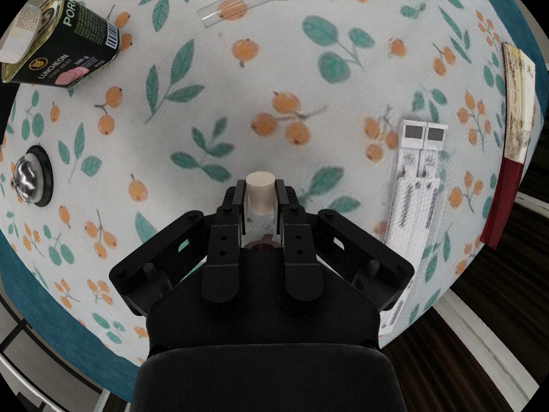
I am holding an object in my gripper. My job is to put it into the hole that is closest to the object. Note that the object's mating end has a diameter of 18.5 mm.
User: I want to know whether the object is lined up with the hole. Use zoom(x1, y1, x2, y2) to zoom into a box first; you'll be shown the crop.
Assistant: zoom(190, 150, 320, 280)
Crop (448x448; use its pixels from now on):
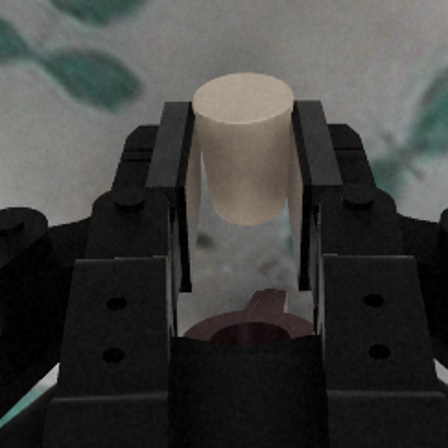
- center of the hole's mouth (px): (249, 340)
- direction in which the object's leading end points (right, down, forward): [0.02, 0.79, 0.61]
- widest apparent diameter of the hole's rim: 81 px
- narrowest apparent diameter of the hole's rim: 38 px
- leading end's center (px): (249, 203)
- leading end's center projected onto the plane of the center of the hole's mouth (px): (258, 349)
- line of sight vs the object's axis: 52°
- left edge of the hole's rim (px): (209, 343)
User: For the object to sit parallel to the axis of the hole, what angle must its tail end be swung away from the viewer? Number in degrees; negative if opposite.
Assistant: 20
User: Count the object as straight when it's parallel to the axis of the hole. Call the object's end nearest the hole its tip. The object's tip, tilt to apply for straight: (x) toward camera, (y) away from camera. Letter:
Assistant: x
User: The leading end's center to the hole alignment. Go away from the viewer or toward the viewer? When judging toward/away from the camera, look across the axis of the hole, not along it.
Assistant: away
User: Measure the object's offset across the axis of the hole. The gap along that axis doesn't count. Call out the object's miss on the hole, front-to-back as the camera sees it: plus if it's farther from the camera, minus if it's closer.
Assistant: -5 mm
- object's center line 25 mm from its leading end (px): (243, 103)
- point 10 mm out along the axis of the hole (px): (247, 303)
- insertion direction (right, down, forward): [0.04, 0.95, 0.30]
